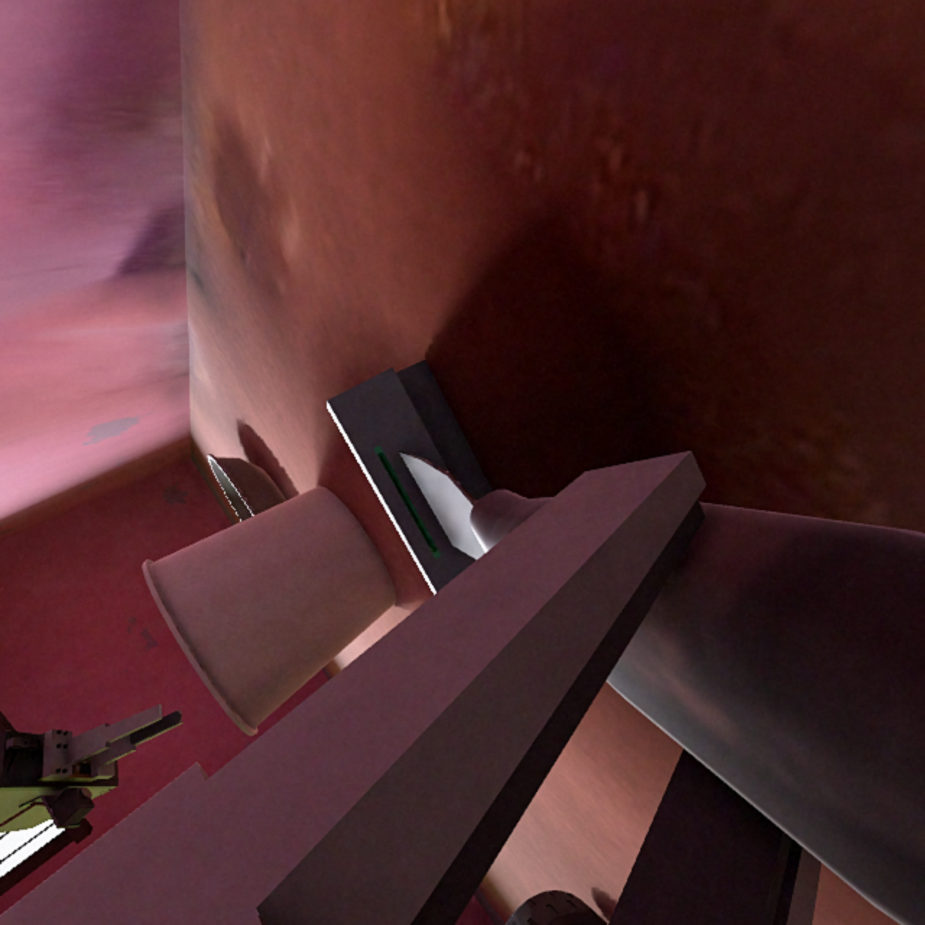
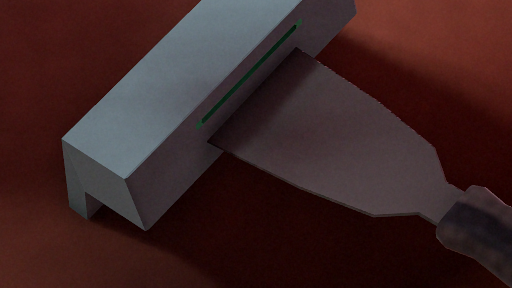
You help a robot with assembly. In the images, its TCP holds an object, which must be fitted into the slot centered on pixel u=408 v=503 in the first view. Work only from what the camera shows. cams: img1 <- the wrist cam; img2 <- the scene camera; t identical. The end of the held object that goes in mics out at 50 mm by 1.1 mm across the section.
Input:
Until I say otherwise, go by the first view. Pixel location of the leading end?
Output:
[427, 499]
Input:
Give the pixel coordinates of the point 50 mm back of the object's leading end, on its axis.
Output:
[458, 513]
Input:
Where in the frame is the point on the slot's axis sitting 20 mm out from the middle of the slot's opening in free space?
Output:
[416, 508]
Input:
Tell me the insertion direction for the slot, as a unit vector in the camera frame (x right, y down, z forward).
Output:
[-0.28, -0.03, 0.96]
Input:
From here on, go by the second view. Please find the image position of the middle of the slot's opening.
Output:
[249, 73]
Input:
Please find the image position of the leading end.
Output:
[252, 94]
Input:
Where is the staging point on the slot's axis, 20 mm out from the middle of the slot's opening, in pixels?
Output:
[292, 97]
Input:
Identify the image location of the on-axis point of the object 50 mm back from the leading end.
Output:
[360, 156]
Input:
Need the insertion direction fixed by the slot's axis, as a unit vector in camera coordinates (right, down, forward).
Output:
[-0.74, -0.45, 0.50]
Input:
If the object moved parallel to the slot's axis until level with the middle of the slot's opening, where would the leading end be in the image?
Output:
[249, 92]
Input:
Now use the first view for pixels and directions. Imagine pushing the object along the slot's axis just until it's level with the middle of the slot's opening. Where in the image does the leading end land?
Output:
[426, 498]
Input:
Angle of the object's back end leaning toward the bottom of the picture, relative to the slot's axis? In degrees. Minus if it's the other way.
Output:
0
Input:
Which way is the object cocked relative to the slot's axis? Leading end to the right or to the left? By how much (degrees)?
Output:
0°
